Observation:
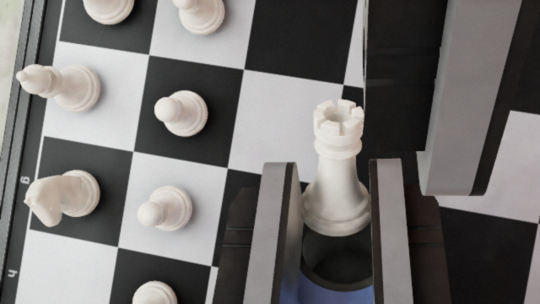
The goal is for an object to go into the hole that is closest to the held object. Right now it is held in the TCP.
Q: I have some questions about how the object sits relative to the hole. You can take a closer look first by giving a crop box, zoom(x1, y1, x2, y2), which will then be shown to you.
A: zoom(140, 4, 440, 304)
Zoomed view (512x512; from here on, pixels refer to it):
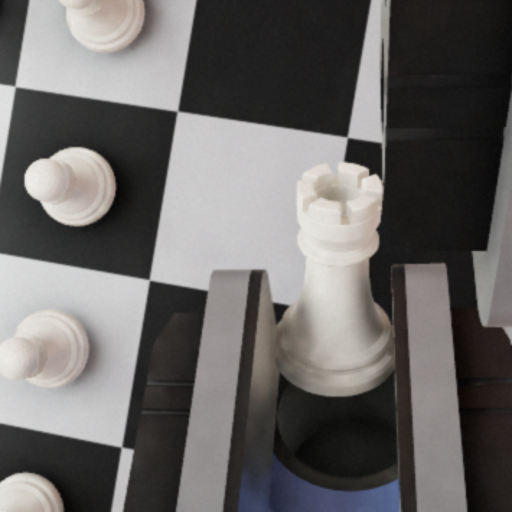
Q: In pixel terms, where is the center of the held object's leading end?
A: (334, 354)
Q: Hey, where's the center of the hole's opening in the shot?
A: (348, 414)
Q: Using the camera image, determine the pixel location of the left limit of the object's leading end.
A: (272, 354)
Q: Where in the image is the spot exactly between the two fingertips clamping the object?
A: (330, 351)
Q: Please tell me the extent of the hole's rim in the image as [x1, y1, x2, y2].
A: [277, 356, 420, 477]
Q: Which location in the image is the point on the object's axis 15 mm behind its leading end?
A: (337, 272)
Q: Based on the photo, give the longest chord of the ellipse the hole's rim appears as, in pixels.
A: 144 px
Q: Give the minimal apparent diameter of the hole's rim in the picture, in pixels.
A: 121 px
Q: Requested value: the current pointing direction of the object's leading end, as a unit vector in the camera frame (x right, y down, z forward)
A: [0.05, 0.78, 0.63]
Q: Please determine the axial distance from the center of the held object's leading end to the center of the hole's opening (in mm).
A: 4 mm
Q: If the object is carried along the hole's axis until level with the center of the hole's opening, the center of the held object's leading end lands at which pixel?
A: (336, 372)
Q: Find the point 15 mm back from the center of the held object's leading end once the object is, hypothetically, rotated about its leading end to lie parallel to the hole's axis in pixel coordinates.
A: (329, 284)
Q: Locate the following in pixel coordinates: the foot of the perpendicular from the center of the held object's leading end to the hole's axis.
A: (347, 396)
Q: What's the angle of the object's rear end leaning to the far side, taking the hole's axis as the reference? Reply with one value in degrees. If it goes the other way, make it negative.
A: 9
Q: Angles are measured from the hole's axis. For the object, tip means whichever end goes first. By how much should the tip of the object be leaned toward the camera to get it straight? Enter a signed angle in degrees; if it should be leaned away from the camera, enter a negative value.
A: -9°
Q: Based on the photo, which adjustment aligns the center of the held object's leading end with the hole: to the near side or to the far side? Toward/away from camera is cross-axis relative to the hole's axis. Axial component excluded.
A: near side
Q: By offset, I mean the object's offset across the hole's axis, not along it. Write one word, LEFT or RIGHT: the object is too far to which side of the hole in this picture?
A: LEFT
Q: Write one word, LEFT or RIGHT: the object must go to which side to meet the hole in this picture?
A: RIGHT
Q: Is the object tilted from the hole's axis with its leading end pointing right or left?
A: left
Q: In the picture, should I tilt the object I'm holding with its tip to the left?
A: No
